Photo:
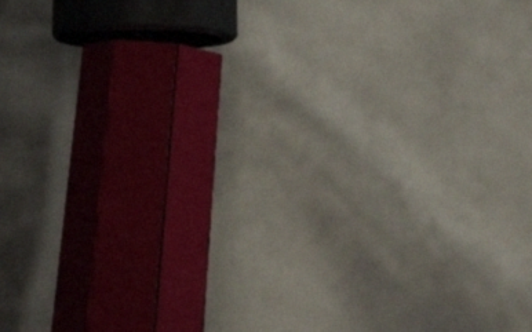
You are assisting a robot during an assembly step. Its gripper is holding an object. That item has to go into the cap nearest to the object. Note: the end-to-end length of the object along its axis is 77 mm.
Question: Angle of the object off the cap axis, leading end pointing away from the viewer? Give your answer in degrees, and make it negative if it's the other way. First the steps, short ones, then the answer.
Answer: Leading end at (155, 54)
20 mm back along its center line: (133, 290)
If it were straight, that would be at (155, 286)
The difference has a component of 4.7 px toward the viewer
At about 3.74 px/mm, that's 4.7 / 3.74 = 1.3 mm
Its tail end leans asin(1.3 / 20) = 4° that way, so its leading end points away from the viewer
Answer: 4

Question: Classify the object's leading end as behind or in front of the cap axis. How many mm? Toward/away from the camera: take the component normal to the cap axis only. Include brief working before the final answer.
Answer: Leading end at (155, 54), cap at (146, 40)
Gap along the axis ≈ 1.5 mm
Pushed straight in, it lands at (155, 37)
Its miss has a component of 2.8 px toward the viewer
Scale that way ≈ 1.43 px/mm
Offset = 2.8 / 1.43 = 2.0 mm
Answer: In front, 2.0 mm

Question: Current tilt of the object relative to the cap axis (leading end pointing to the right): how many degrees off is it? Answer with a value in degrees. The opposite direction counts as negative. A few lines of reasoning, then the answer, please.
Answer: Leading end at (155, 54)
20 mm back along its center line: (133, 290)
If it were straight, that would be at (155, 286)
The difference has a component of 21.4 px to the left
At about 11.93 px/mm, that's 21.4 / 11.93 = 1.8 mm
Its tail end leans asin(1.8 / 20) = 5° that way, so its leading end points to the right
Answer: 5

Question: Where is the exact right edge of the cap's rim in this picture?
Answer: (223, 40)

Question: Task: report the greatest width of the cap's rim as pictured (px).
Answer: 155 px

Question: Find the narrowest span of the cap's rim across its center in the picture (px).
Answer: 20 px

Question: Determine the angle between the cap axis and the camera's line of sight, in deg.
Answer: 83°

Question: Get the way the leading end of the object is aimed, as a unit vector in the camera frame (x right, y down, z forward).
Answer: [0.07, -0.98, 0.17]
